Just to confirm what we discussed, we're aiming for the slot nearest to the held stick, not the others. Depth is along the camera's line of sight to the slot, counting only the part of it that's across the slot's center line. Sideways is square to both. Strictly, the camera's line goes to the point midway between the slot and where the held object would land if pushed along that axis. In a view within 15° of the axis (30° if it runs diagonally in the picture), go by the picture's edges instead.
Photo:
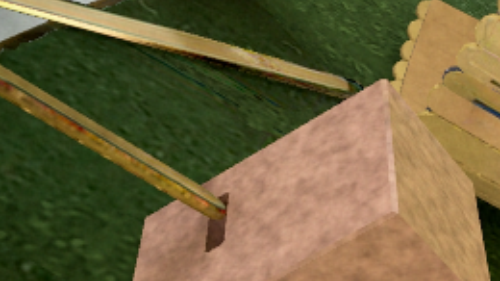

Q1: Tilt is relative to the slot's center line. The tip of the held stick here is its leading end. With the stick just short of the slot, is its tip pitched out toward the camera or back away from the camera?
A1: Out toward the camera
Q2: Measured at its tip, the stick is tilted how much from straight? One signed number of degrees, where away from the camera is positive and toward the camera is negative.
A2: -8.1°
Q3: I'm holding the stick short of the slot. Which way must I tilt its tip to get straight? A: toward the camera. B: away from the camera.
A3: B
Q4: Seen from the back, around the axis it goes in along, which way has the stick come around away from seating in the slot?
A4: Counterclockwise
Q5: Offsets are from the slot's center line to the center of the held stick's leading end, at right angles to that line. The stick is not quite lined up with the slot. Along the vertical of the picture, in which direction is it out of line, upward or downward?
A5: Upward
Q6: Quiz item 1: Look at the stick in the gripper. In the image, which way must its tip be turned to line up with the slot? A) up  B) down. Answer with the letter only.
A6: B
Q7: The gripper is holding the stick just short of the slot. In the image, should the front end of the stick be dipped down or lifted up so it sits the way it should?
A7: down
